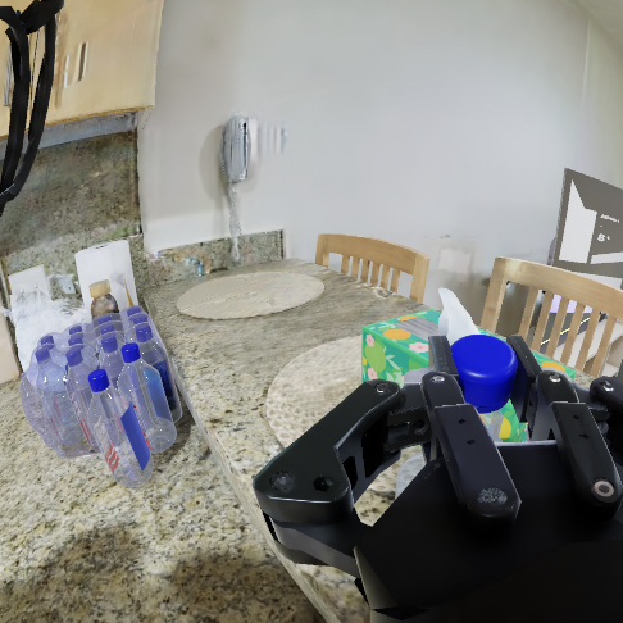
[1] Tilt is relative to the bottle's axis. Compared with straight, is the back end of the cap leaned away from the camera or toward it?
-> Toward the camera

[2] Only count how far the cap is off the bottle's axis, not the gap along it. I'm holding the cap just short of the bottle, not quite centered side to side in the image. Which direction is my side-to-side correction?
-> Rightward.
